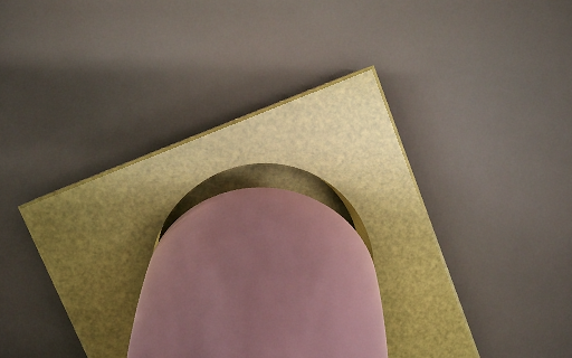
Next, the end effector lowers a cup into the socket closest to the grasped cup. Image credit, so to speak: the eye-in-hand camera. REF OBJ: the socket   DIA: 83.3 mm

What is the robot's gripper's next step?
Swing the cup's tail end 9° right and 11° to the near side, pivoting on its leading end. Move the cup 2.8 mm right and 3.5 mm to the near side. Then push it straight in.
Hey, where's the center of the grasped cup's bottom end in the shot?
(261, 294)
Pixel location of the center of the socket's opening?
(264, 275)
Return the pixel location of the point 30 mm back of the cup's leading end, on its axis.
(259, 344)
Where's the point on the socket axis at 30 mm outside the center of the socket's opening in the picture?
(271, 299)
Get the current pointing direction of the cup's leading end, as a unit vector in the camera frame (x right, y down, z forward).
[-0.01, -0.32, 0.95]
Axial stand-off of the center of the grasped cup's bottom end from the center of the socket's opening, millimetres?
11.2 mm
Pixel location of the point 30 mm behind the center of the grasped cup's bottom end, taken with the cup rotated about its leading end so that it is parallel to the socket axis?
(269, 323)
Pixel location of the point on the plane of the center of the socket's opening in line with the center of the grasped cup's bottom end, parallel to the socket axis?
(259, 286)
